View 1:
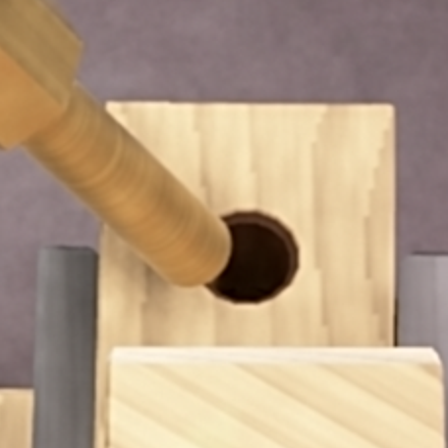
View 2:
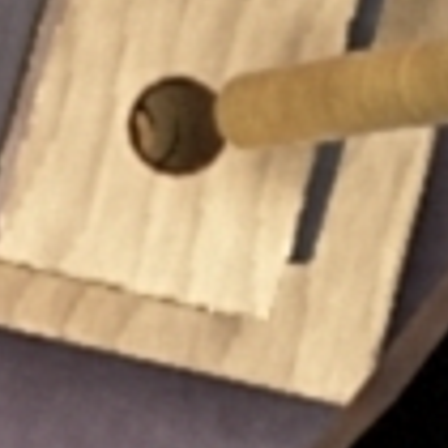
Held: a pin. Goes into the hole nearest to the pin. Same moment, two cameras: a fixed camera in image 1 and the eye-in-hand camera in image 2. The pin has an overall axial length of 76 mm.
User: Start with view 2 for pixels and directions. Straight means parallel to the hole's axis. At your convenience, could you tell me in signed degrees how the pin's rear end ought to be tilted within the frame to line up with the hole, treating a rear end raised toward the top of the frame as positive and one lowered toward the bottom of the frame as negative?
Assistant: -3°
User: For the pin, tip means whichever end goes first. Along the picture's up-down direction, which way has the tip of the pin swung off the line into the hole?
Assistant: Downward
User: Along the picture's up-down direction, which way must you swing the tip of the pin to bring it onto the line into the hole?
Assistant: Upward
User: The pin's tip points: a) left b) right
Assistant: a
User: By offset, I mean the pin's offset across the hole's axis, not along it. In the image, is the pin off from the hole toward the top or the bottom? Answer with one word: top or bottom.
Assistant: top
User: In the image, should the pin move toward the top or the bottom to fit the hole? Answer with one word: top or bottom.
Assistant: bottom
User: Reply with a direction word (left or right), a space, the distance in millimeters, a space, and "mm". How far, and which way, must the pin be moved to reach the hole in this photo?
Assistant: left 3.9 mm
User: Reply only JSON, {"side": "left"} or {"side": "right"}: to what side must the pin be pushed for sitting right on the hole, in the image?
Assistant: {"side": "left"}
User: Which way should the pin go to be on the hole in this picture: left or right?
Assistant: left
